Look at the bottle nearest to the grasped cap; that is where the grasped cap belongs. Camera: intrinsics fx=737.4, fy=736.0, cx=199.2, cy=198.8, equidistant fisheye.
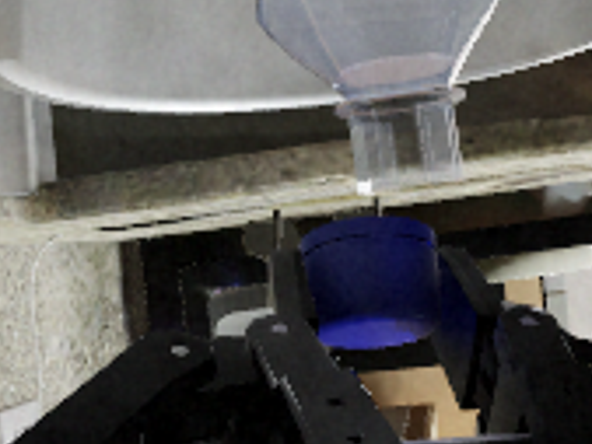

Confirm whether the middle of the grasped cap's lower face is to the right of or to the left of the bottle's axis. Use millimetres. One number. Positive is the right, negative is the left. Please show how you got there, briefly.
Leading end at [367, 243], bottle at [412, 187]
Gap along the axis ≈ 11.6 mm
Pushed straight on, it lands at [361, 192]
Its miss has a component of 51.4 px to the left
Scale that way ≈ 4.24 px/mm
Offset = 51.4 / 4.24 = 12.1 mm
So: -12.1
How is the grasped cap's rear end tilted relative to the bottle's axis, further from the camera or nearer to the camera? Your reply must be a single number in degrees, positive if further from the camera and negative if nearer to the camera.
-21
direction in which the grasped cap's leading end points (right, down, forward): [0.01, -0.91, 0.42]
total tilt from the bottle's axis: 21°
